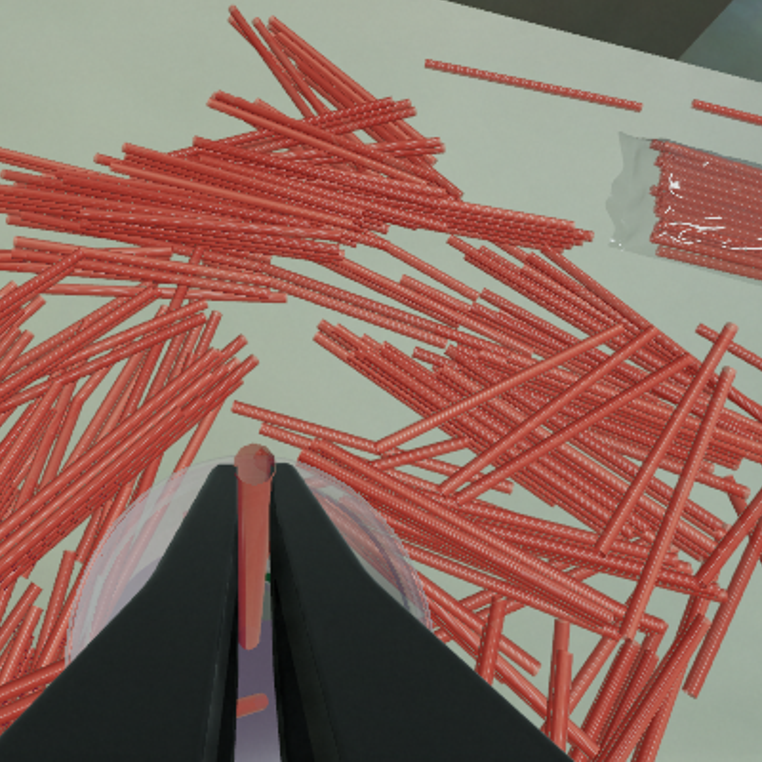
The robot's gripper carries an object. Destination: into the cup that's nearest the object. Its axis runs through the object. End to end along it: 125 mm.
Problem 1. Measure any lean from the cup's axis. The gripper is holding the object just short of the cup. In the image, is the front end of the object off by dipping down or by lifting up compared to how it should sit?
down
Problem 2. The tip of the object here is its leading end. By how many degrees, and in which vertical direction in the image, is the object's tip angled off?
3° down
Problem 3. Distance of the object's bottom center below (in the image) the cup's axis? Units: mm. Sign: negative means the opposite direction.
+0.2
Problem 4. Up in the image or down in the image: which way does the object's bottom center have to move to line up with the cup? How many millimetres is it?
up, 0.2 mm
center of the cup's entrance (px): (250, 637)
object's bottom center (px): (248, 637)
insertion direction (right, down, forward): [-0.01, 0.55, 0.84]
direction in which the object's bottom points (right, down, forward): [-0.01, 0.60, 0.80]
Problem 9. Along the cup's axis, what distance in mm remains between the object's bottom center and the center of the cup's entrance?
Unclear from nearly end-on: roughly 0 to 6 mm. A look from the side would help.
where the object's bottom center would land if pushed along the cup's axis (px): (248, 638)
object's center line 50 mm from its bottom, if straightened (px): (250, 609)
